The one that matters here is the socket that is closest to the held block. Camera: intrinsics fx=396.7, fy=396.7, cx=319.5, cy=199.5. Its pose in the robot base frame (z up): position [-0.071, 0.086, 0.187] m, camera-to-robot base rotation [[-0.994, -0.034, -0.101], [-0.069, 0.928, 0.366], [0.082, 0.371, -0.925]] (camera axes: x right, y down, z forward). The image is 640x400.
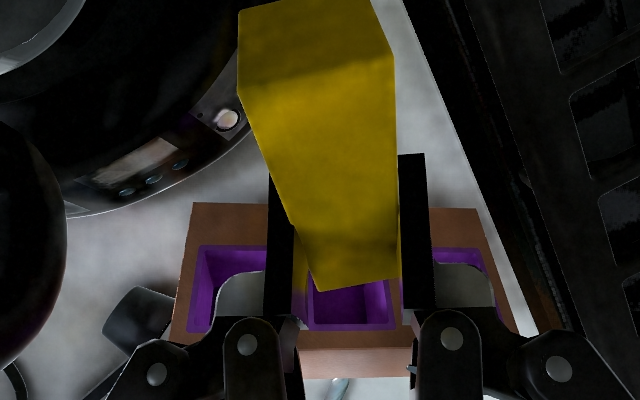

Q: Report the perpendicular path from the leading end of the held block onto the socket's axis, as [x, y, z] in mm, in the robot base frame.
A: [-3.1, 0.8, 1.4]
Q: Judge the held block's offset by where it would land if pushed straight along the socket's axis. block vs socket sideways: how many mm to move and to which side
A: 3 mm, right
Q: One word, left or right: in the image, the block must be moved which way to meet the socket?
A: right
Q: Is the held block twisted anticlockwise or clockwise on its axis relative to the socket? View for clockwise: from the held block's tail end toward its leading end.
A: Anticlockwise
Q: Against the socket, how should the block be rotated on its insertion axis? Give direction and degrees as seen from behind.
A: Clockwise 4°
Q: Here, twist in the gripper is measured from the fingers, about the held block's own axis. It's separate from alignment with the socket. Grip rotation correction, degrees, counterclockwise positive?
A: -9°
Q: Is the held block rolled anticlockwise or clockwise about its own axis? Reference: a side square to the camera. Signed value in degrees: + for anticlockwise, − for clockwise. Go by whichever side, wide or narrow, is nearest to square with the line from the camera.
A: -1
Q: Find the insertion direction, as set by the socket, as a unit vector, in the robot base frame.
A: [0.00, 0.85, -0.52]
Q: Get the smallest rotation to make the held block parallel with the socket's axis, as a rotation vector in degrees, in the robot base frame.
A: [-1, -8, -13]
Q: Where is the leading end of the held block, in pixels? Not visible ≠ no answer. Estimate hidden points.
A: (351, 247)
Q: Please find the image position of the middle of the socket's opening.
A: (348, 285)
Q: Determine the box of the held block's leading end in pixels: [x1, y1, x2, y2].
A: [308, 206, 401, 293]
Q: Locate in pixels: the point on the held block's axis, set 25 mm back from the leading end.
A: (342, 202)
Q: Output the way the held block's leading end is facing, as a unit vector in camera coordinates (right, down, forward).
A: [0.17, 0.61, 0.78]
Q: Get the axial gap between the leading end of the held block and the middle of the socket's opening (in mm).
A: 27
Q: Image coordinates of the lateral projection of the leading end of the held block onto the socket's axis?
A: (361, 251)
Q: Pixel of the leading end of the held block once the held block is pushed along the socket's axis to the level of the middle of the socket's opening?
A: (340, 281)
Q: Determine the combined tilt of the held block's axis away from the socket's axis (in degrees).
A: 16
